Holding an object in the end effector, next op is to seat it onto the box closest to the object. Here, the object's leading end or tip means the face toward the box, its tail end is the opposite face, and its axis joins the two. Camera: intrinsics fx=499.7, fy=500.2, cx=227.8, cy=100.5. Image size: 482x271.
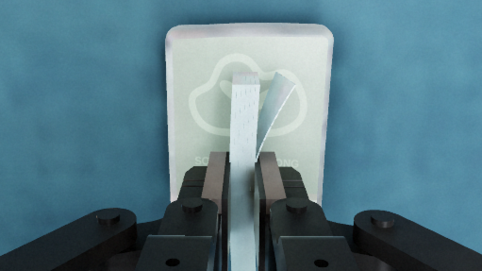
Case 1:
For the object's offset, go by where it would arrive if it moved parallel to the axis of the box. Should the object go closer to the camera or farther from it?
Closer

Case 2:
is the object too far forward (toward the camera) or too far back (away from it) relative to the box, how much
too far back, 11 mm

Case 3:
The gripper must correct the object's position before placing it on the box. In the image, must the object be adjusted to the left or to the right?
To the right

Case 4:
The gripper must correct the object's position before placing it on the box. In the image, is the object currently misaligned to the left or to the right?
To the left
